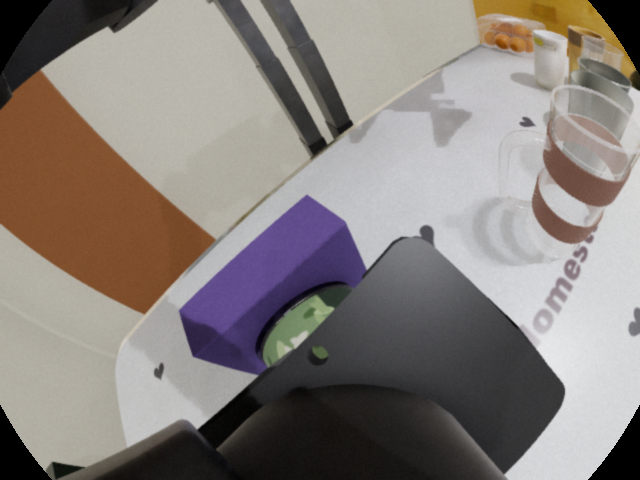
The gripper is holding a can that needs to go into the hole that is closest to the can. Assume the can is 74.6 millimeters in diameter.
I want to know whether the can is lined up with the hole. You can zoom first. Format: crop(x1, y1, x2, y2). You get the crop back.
crop(220, 230, 400, 410)
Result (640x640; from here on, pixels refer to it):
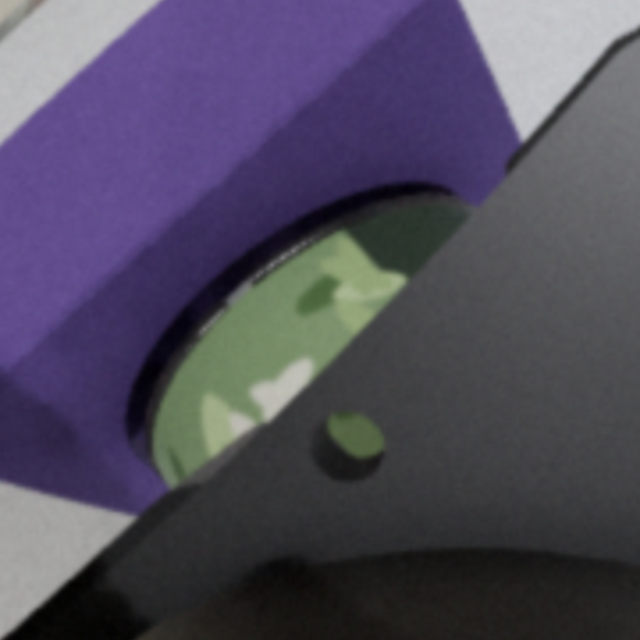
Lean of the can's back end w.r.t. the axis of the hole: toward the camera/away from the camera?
toward
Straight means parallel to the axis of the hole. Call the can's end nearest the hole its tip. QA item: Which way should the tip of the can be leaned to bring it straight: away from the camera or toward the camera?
The tip should be leaned 3° toward the camera.
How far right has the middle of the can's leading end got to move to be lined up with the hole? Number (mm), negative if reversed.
-1
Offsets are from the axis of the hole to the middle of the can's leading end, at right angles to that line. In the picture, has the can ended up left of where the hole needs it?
No
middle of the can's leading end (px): (333, 360)
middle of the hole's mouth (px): (315, 346)
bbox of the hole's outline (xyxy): [127, 182, 476, 478]
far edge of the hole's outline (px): (365, 408)
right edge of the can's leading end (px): (492, 231)
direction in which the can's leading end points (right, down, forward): [-0.56, -0.46, 0.69]
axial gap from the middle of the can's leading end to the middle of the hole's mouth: 4 mm
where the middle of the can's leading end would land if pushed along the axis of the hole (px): (320, 344)
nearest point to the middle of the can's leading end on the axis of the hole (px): (328, 362)
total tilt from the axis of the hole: 3°
